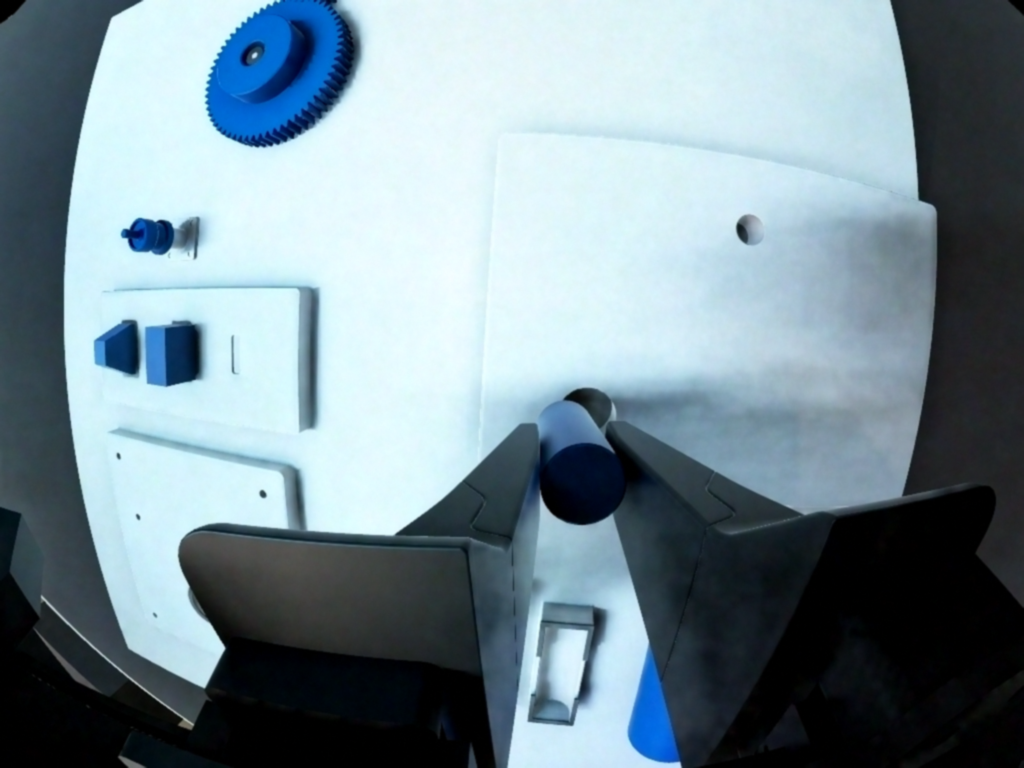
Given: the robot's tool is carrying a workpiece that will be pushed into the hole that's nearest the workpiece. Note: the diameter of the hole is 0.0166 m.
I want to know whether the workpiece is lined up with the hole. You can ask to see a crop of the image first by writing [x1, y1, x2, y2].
[480, 350, 680, 550]
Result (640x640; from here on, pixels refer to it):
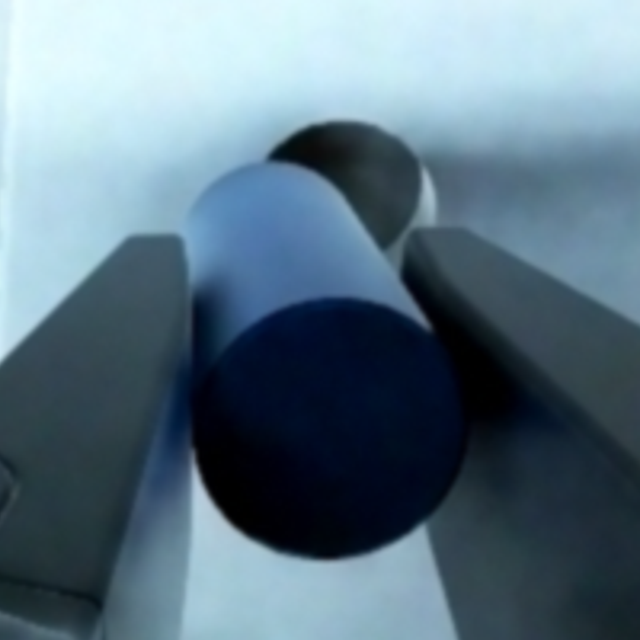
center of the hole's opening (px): [342, 214]
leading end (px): [269, 250]
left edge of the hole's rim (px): [247, 212]
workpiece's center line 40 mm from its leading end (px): [317, 387]
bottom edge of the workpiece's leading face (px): [267, 337]
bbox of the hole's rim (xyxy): [248, 121, 435, 303]
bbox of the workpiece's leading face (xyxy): [179, 161, 359, 337]
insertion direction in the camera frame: [0.12, -0.16, 0.98]
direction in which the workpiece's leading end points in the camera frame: [0.03, -0.12, 0.99]
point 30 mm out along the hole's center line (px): [356, 309]
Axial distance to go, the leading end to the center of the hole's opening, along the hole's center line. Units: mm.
Can't tell exactly when looking along the axis: about 0 to 7 mm. A look from the side would settle it.
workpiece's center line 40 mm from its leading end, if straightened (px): [261, 411]
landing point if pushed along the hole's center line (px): [270, 235]
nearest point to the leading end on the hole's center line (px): [344, 228]
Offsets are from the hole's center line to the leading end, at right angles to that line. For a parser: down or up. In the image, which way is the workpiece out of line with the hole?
down
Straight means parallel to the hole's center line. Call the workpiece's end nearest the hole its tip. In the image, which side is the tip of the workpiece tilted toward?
Left
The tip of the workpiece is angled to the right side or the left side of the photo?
It is angled to the left side.
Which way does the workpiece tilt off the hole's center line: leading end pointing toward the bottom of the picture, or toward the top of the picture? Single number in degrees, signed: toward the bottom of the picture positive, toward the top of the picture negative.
+2
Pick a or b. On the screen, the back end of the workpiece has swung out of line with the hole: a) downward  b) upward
b
